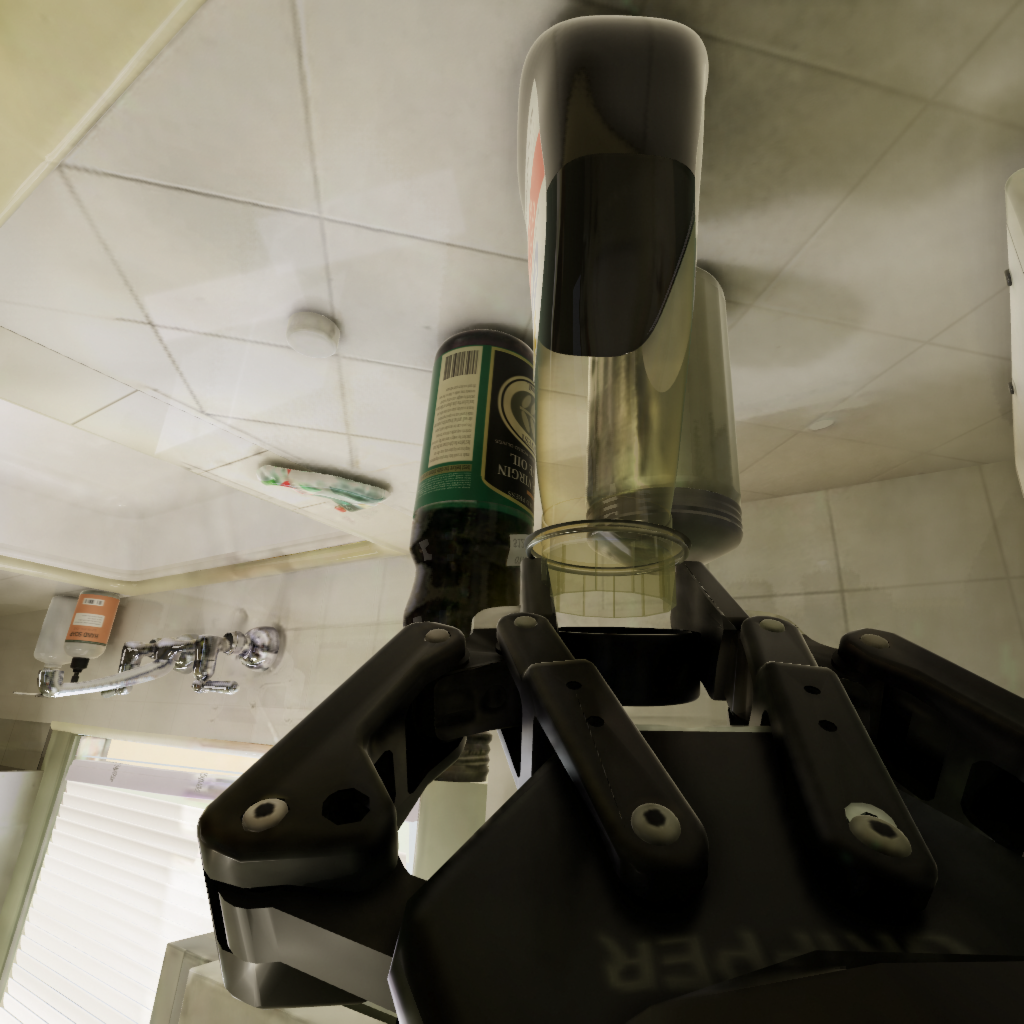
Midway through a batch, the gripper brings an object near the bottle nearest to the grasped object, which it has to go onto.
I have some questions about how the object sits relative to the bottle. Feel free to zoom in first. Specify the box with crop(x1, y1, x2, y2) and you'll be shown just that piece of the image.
crop(500, 480, 810, 790)
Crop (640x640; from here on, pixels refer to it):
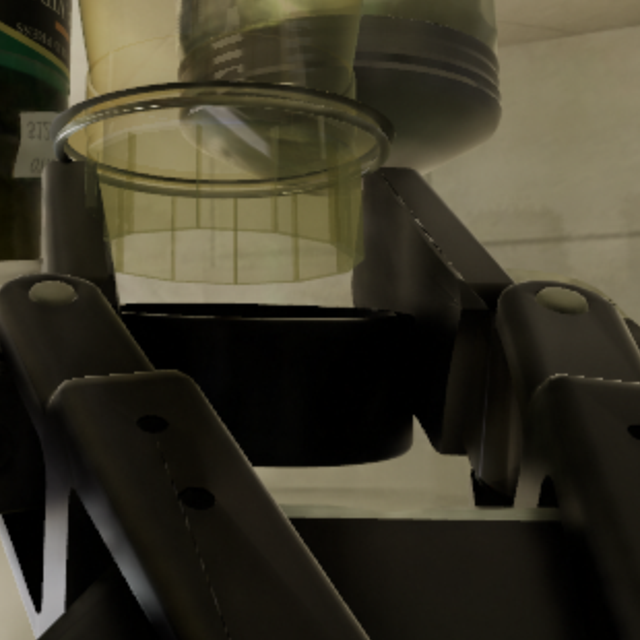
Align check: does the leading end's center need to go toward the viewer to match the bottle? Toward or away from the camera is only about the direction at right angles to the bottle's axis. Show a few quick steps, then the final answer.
Leading end at (245, 309), bottle at (218, 259)
Gap along the axis ≈ 5.3 mm
Pushed straight on, it lands at (245, 267)
Its miss has a component of 7.5 px away from the viewer
Scale that way ≈ 1.62 px/mm
Offset = 7.5 / 1.62 = 4.6 mm
Final answer: yes
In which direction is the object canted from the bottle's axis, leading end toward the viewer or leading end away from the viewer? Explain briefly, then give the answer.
If it were straight, the object would be seen about 80° from end-on
It's seen about 93° from end-on
Its back end leans 93 - 80 = 13° away from the viewer, so its leading end points toward the viewer
Final answer: toward
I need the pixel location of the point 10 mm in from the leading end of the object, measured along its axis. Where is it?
(246, 390)
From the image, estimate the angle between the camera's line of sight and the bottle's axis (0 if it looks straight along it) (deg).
78°
